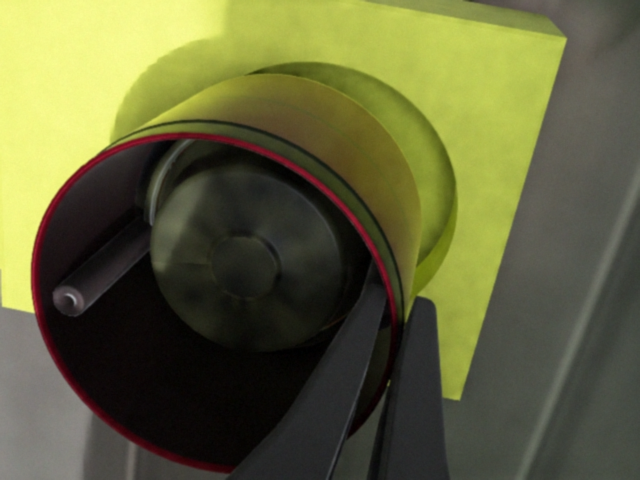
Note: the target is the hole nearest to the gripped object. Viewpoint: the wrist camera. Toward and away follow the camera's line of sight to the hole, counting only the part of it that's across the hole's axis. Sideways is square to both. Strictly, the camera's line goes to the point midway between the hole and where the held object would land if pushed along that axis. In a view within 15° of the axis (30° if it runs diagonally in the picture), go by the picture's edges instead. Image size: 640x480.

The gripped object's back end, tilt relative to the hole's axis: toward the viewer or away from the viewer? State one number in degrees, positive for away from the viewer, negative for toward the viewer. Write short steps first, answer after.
If it were straight, the gripped object would be seen about 26° from end-on
It's seen about 25° from end-on
Its back end leans 26 - 25 = 1° toward the viewer, so its leading end points away from the viewer
Answer: -1
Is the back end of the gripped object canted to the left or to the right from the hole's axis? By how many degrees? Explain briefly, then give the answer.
Leading end at (279, 216)
50 mm back along its center line: (207, 318)
If it were straight, that would be at (227, 331)
The difference has a component of 23.3 px to the left
At about 5.87 px/mm, that's 23.3 / 5.87 = 4.0 mm
Its back end leans asin(4.0 / 50) = 5° that way, so its leading end points to the right
Answer: 5° left
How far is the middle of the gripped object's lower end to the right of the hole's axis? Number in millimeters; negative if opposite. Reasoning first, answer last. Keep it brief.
Leading end at (279, 216), hole at (311, 206)
Gap along the axis ≈ 5.1 mm
Pushed straight in, it lands at (282, 207)
Its miss has a component of 26.0 px to the left
Scale that way ≈ 4.23 px/mm
Offset = 26.0 / 4.23 = 6.1 mm
Answer: -6.1
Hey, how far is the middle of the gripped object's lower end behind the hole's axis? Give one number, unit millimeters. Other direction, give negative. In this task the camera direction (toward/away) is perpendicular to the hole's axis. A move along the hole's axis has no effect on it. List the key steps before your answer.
Leading end at (279, 216), hole at (311, 206)
Gap along the axis ≈ 5.1 mm
Pushed straight in, it lands at (282, 207)
Its miss has a component of 11.9 px away from the viewer
Scale that way ≈ 3.85 px/mm
Offset = 11.9 / 3.85 = 3.1 mm
Answer: +3.1
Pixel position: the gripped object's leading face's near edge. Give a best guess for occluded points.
(331, 85)
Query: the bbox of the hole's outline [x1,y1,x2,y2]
[171, 62, 457, 329]
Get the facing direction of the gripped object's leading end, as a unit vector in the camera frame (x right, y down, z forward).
[0.20, -0.38, 0.91]
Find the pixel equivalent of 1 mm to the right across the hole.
4.2
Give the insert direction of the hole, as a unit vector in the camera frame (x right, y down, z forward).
[0.13, -0.42, 0.90]
